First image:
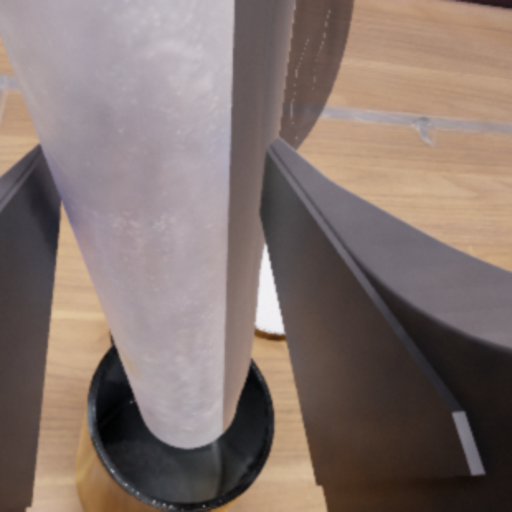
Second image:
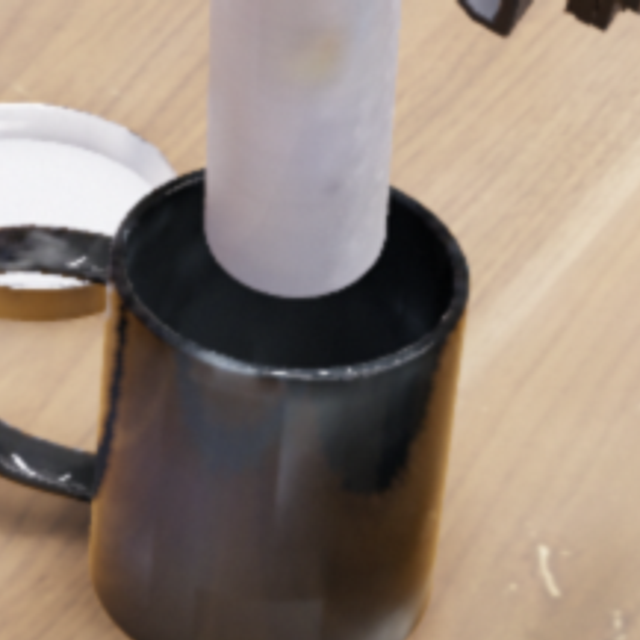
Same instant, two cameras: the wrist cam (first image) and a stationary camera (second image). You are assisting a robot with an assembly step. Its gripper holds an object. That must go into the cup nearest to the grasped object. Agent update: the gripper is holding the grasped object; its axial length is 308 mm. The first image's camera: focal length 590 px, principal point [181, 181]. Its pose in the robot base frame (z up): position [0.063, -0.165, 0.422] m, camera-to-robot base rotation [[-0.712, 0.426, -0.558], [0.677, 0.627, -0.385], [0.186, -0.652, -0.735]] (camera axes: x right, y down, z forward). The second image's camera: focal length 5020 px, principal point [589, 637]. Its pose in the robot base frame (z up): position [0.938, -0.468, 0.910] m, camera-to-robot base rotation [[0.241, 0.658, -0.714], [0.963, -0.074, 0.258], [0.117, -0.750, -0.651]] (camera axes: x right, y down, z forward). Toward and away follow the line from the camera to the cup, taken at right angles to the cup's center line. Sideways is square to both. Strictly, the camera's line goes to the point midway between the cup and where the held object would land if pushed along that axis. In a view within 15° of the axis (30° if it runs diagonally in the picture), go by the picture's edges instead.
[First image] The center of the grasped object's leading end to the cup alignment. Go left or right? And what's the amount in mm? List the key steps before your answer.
Lower end at [188, 396], cup at [183, 405]
Gap along the axis ≈ 10.8 mm
Pushed straight in, it lands at [183, 405]
Its miss has a component of 0.4 px right
Scale that way ≈ 2.12 px/mm
Offset = 0.4 / 2.12 = 0.2 mm
So: left, 0.2 mm
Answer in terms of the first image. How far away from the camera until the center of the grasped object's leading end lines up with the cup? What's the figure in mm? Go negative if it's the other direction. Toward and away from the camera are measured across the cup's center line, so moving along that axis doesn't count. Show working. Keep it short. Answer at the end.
The first image: lower end at [188, 396], cup at [183, 405]
The second image: lower end at [295, 228], cup at [291, 263]
Let g be the gap along the axis, d the offset away from the first image's camera, and s the offset to the right in the first image
s ≈ 0.2 mm
In the first image it looks 4.3 mm out along the axis: 0.4 g + 0.92 d = 4.3
In the second image it looks 8.7 mm out along the axis: 0.8 g + 0.49 d + 0.34 s = 8.7
Solving: g = 10.8 mm, d = 0.0 mm
So: 0.0
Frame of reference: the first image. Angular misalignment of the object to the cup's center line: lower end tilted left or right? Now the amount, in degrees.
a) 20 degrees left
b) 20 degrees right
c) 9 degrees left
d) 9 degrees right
d
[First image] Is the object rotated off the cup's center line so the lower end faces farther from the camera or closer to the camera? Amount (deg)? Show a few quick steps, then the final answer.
Lower end at [188, 396]
50 mm back along its center line: [183, 358]
If it were straight, that would be at [212, 349]
The difference has a component of 20.5 px closer to the camera
At about 2.27 px/mm, that's 20.5 / 2.27 = 9.0 mm
Its top leans asin(9.0 / 50) = 10° that way, so its lower end points farther from the camera
So: farther, 10 degrees
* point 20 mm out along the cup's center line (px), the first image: [191, 388]
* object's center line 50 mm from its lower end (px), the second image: [301, 98]
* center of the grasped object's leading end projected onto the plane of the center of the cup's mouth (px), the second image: [291, 263]
